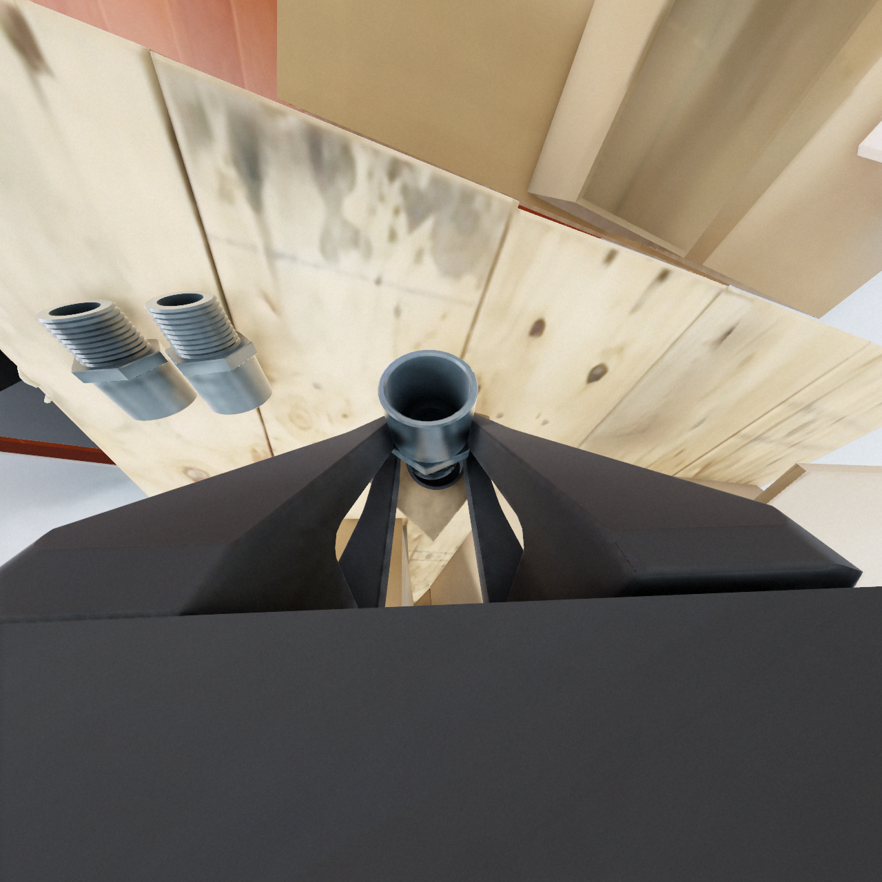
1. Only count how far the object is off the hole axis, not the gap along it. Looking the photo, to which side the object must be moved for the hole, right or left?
Right

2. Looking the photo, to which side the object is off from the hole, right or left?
Left

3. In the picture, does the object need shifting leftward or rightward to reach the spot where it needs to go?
It needs shifting rightward.

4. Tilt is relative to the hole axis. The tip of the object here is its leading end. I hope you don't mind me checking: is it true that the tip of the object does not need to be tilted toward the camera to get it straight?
Yes

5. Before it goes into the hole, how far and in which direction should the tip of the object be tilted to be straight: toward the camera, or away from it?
9° away from the camera

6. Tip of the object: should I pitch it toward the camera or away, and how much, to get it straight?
Away, 9°
